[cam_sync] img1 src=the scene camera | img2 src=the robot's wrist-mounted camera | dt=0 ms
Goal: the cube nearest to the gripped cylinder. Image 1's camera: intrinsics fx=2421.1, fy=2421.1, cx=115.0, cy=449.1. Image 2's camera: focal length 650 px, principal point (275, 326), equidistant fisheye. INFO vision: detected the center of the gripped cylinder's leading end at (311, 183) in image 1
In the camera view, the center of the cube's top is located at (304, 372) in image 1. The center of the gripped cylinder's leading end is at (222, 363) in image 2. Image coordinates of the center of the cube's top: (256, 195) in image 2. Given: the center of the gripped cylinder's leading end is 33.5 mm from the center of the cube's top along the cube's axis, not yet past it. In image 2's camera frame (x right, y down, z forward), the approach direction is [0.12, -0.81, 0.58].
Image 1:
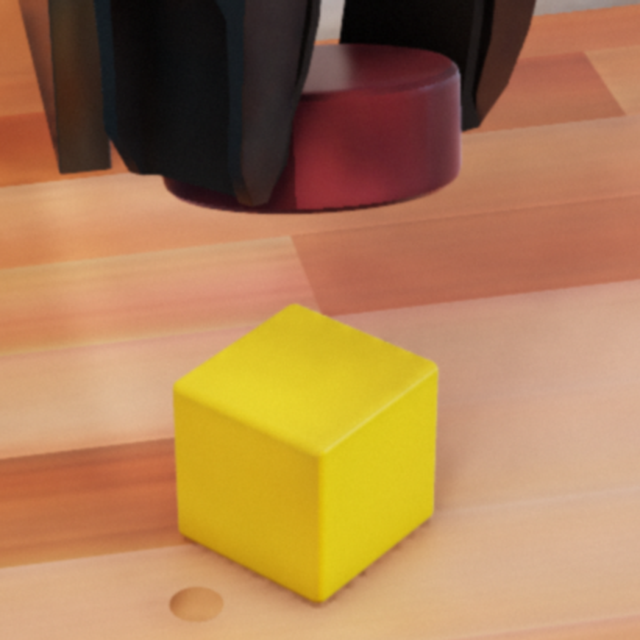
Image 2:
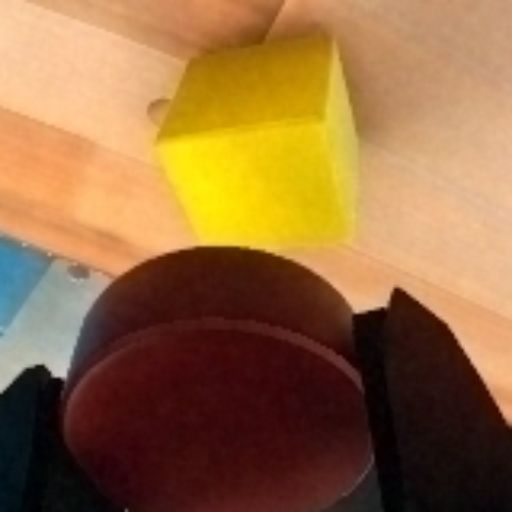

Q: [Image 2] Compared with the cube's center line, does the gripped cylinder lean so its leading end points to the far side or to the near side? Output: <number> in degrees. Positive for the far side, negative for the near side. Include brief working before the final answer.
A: If it were straight, the gripped cylinder would be seen about 59° from end-on
It's seen about 43° from end-on
Its tail end leans 59 - 43 = 16° to the near side, so its leading end points to the far side
Answer: 16

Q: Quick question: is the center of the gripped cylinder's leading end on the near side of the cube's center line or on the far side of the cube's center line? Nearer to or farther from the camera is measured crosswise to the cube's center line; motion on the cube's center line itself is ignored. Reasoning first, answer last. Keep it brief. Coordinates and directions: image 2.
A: Image 2: leading end at (222, 363), cube at (256, 195)
Image 1: leading end at (311, 183), cube at (304, 372)
Let g be the gap along the axis, d the offset away from image 2's camera, and s the offset to the right in image 2
s ≈ 0.2 mm
In image 2 it looks 24.6 mm out along the axis: 0.69 g + 0.72 d = 24.6
In image 1 it looks 26.7 mm out along the axis: 0.83 g - 0.5 d + 0.25 s = 26.7
Solving: g = 33.4 mm, d = 2.2 mm
Answer: Far side

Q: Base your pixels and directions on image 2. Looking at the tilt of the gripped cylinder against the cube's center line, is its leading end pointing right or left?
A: Left
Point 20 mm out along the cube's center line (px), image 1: (304, 258)
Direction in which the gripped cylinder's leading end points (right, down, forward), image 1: [0.06, 0.95, 0.31]
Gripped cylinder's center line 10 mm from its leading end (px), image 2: (220, 413)
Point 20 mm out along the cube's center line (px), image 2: (237, 282)
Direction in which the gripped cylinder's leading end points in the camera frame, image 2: [-0.03, -0.64, 0.77]
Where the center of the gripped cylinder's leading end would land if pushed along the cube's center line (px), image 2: (255, 203)
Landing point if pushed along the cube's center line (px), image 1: (312, 378)
